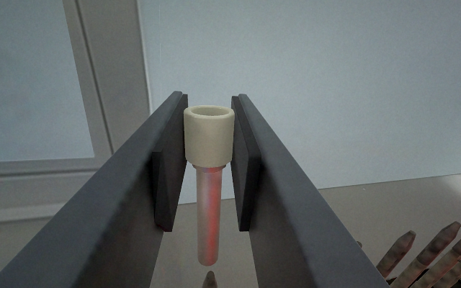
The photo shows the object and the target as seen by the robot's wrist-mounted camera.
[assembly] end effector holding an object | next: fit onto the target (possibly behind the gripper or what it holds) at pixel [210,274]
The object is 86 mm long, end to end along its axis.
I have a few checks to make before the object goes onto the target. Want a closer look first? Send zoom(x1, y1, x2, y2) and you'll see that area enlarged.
zoom(160, 188, 260, 288)
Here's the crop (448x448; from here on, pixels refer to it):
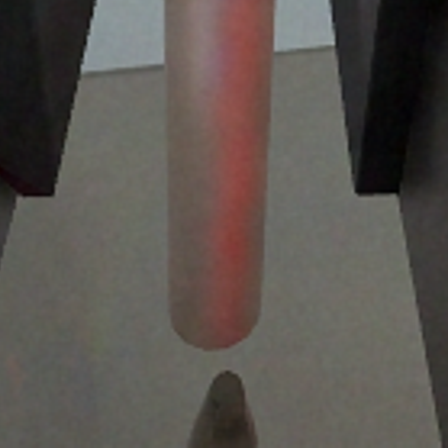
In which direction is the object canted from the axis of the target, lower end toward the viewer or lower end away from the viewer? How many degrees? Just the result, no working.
toward, 5°
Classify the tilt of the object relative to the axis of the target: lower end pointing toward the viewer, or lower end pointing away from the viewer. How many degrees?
toward, 5°
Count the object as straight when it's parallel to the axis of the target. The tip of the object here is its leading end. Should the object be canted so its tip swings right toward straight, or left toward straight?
Left
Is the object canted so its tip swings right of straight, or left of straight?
Right
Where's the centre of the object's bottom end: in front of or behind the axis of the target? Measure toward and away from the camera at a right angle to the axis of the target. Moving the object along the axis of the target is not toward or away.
behind
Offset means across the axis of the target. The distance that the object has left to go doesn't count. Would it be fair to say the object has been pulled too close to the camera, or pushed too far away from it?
pushed
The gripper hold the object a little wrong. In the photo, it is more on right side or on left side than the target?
Left side
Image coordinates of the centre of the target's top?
(227, 388)
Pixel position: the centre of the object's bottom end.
(215, 305)
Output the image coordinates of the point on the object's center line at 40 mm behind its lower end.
(219, 60)
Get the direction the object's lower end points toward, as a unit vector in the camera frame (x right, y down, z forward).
[-0.06, 0.92, 0.39]
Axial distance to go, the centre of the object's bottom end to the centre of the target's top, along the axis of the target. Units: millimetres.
1.7 mm
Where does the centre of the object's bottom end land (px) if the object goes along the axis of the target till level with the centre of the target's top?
(214, 313)
